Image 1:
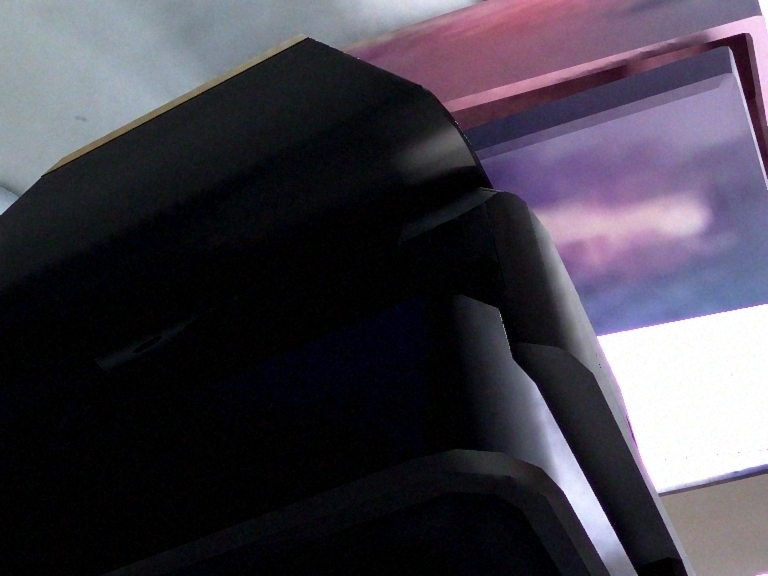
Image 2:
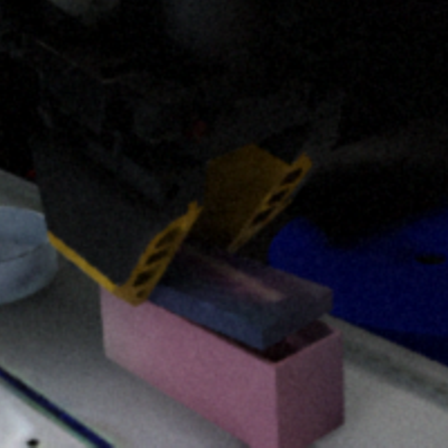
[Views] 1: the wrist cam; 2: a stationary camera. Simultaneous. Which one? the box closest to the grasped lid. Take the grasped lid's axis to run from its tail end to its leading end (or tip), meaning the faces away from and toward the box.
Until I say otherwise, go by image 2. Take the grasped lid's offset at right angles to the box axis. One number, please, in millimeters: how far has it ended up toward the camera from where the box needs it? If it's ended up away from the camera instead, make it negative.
-0.6 mm

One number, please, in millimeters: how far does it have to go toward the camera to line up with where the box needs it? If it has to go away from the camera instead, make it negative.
+0.6 mm

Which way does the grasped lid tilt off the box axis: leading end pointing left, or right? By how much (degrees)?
Right, 0.5°

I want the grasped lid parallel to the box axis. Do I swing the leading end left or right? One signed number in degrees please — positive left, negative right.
0.5

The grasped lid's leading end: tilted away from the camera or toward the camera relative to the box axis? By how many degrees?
Toward, 0.6°

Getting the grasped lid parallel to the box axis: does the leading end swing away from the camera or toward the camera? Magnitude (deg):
Away, 0.6°

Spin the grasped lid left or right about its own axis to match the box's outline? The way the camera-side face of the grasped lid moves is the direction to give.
Left

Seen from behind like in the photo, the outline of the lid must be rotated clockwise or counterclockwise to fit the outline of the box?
clockwise
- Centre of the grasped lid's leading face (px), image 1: (435, 249)
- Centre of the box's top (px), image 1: (459, 198)
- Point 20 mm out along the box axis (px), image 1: (439, 279)
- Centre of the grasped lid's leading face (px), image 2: (192, 286)
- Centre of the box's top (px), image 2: (212, 301)
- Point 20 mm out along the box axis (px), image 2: (209, 250)
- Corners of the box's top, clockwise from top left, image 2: (96, 274), (162, 247), (345, 331), (274, 369)
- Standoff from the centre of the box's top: 5.8 mm
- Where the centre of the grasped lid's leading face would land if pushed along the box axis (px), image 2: (193, 300)
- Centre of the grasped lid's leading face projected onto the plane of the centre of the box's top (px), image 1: (440, 227)
